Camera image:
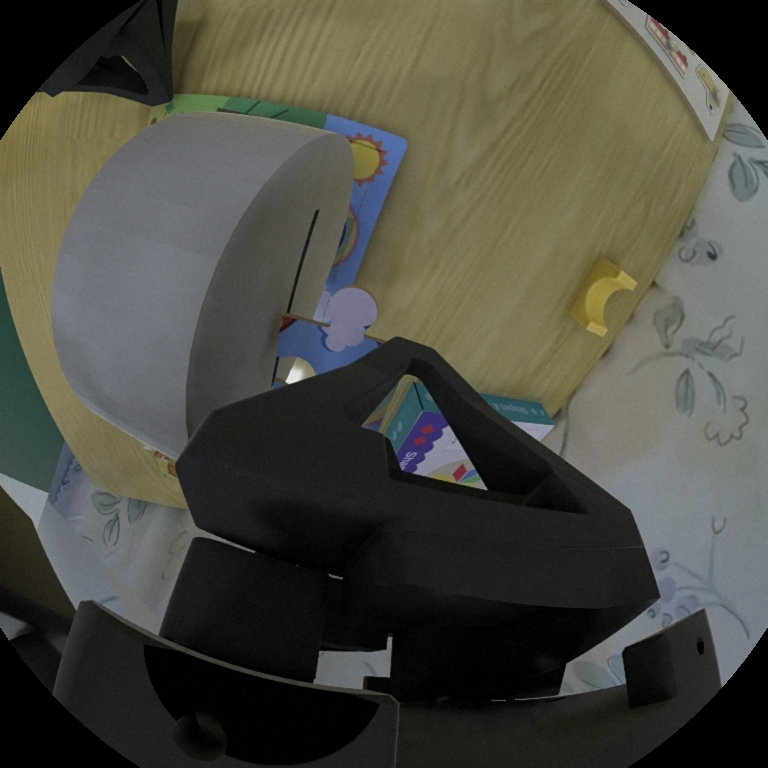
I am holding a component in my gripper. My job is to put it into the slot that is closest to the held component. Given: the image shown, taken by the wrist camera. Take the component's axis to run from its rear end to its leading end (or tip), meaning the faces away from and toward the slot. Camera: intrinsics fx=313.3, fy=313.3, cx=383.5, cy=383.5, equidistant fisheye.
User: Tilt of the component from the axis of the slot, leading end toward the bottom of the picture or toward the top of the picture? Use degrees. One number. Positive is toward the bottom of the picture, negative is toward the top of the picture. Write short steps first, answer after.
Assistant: Leading end at (275, 367)
30 mm back along its center line: (357, 389)
If it were straight, that would be at (355, 397)
The difference has a component of 8.3 px toward the top of the picture
At about 2.85 px/mm, that's 8.3 / 2.85 = 2.9 mm
Its rear end leans asin(2.9 / 30) = 6° that way, so its leading end points toward the bottom of the picture
Answer: 6

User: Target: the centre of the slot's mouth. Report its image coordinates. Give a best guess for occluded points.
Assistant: (288, 310)

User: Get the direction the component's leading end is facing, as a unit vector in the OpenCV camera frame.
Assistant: [-0.95, -0.27, -0.13]

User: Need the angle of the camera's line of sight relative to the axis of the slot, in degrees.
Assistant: 77°

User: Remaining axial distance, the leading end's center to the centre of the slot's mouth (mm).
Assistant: 3.4 mm

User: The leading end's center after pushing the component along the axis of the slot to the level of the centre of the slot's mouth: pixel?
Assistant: (267, 363)
